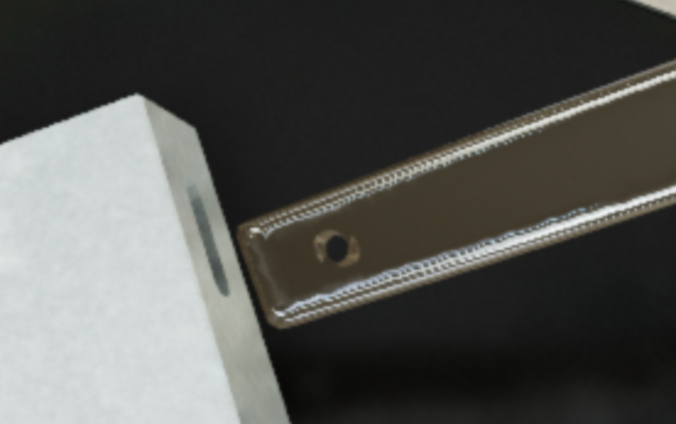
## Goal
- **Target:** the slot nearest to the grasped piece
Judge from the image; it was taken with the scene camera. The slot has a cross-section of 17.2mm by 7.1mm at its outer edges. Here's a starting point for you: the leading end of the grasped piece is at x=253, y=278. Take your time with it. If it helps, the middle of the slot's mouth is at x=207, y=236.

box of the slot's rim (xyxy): [185, 178, 228, 297]
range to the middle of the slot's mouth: 14.5 cm
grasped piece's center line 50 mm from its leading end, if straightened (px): x=612, y=176
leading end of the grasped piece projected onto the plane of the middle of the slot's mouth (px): x=241, y=281

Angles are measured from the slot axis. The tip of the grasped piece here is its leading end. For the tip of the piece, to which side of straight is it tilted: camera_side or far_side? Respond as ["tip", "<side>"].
["tip", "far_side"]

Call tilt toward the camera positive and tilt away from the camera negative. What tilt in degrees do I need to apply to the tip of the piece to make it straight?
+7°

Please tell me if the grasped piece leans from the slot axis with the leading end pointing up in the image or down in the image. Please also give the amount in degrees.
down, 4 degrees

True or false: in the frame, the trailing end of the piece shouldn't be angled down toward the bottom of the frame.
False

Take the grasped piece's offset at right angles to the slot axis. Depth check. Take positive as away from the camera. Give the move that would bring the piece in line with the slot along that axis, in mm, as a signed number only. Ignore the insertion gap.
-11.2

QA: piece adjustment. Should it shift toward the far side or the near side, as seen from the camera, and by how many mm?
Near side, 11.2 mm
